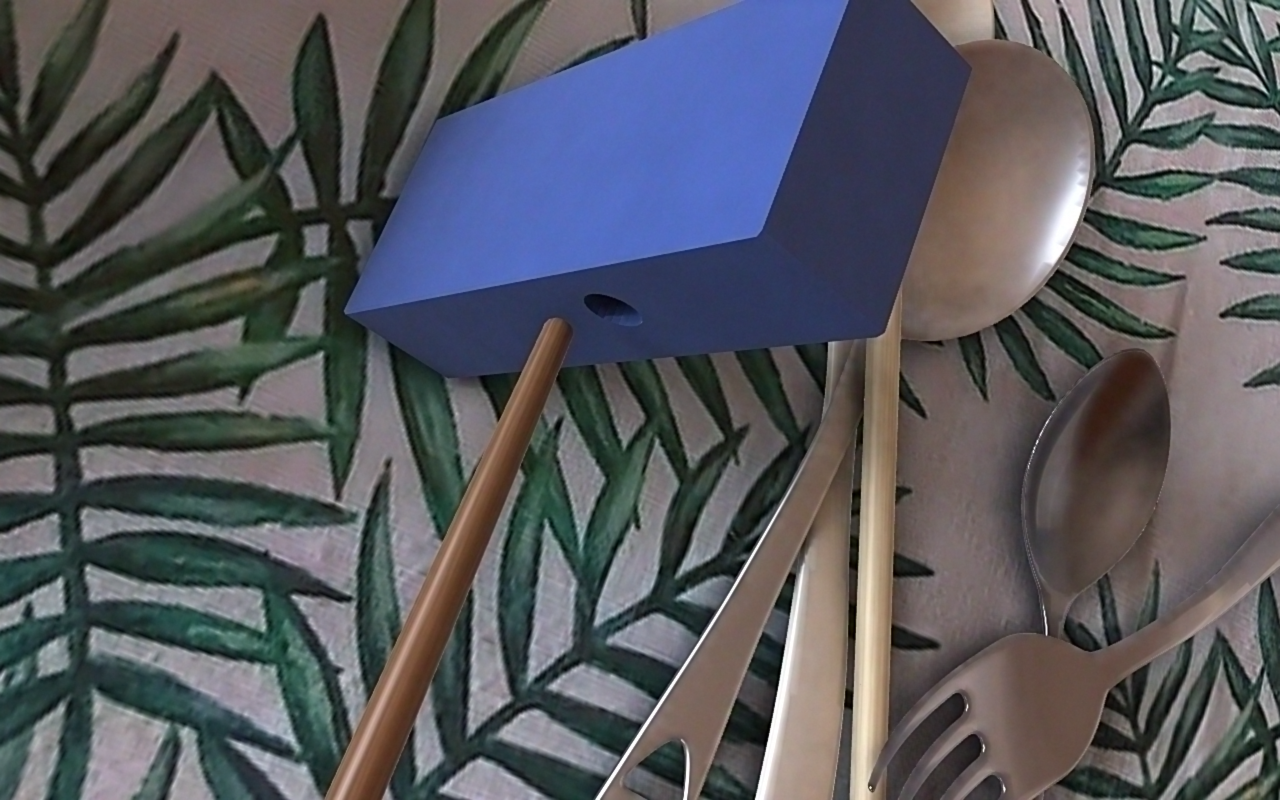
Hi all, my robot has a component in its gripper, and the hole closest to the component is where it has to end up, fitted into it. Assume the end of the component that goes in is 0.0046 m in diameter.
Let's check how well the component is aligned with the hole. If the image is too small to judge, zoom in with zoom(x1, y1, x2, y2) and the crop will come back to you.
zoom(420, 250, 710, 540)
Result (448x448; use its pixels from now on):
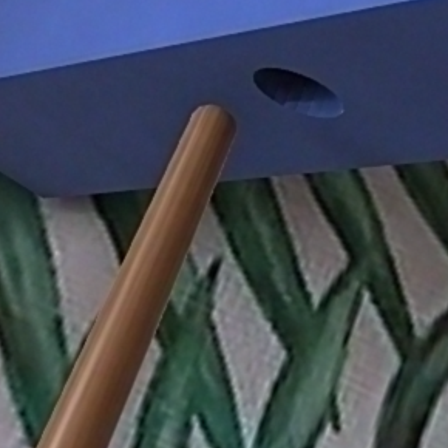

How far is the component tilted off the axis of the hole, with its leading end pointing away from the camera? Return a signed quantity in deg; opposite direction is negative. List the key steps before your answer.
If it were straight, the component would be seen about 69° from end-on
It's seen about 65° from end-on
Its rear end leans 69 - 65 = 4° towards the camera, so its leading end points away from the camera
Final answer: 4

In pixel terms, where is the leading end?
[219, 112]

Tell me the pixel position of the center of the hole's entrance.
[298, 93]

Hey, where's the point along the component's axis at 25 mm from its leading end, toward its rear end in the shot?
[92, 403]

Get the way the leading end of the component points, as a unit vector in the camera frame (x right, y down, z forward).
[0.34, -0.85, 0.40]

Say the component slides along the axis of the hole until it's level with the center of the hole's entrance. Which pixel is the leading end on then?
[238, 68]

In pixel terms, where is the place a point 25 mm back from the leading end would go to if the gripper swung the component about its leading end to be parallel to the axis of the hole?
[92, 411]
